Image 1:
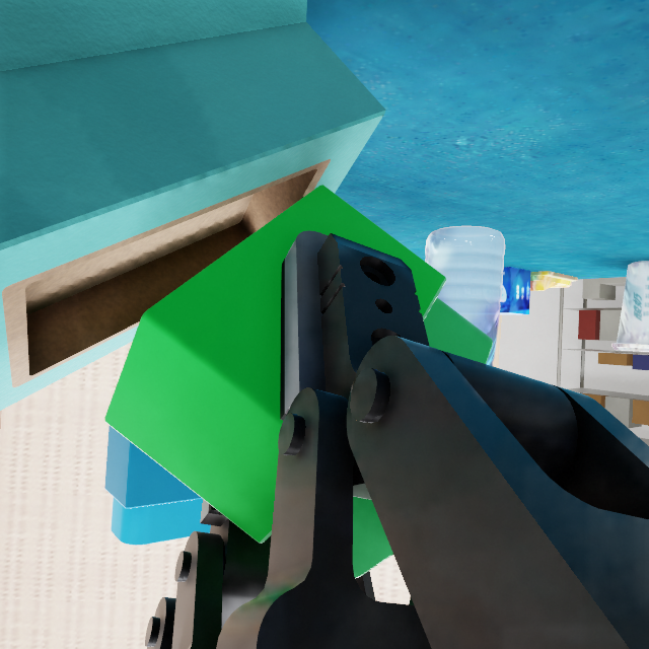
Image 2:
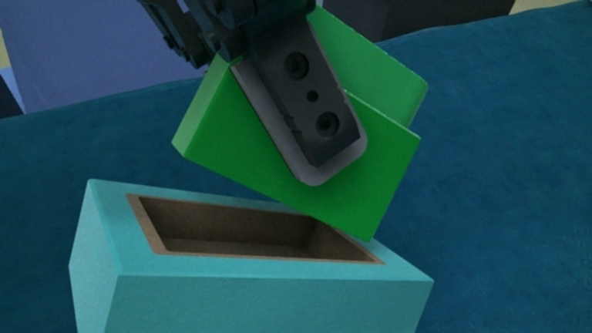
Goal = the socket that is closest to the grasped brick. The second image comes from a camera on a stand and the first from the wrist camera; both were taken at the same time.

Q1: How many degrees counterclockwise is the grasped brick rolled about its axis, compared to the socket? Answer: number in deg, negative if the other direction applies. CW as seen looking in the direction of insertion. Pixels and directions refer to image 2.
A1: -11.1

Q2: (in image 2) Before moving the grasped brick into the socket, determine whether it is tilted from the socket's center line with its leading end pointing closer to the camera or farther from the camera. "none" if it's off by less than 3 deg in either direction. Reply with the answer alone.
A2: closer

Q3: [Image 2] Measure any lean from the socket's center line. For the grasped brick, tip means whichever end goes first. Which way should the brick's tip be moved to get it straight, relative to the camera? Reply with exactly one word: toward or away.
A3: away

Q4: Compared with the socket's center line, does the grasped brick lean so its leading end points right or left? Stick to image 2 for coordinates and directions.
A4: left

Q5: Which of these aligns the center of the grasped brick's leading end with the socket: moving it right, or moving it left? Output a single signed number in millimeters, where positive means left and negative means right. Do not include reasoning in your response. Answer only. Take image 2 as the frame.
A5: -0.8

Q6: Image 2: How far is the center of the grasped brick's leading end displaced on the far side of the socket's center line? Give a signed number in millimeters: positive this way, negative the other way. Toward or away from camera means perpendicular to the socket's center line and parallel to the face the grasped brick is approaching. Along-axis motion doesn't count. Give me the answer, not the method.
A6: +5.3

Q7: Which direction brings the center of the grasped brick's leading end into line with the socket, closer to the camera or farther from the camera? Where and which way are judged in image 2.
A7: closer

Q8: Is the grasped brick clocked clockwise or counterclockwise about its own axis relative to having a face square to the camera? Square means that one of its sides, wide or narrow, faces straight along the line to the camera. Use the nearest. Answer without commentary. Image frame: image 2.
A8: counterclockwise
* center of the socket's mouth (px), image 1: (181, 266)
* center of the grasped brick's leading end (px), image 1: (225, 287)
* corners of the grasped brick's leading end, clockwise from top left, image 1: (141, 312), (322, 182), (271, 274), (102, 422)
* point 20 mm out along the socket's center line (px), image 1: (239, 339)
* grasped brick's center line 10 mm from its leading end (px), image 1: (264, 317)
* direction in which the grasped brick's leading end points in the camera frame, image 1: [-0.79, -0.61, 0.04]
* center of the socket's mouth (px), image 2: (260, 230)
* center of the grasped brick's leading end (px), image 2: (269, 192)
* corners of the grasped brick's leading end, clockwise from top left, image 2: (170, 142), (327, 216), (370, 244), (183, 157)
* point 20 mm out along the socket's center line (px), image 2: (279, 167)
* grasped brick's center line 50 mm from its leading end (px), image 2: (342, 47)
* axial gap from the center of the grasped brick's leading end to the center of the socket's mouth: 10.4 mm
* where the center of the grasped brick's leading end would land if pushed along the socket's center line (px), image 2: (259, 223)
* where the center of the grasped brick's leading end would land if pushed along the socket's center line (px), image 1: (195, 249)
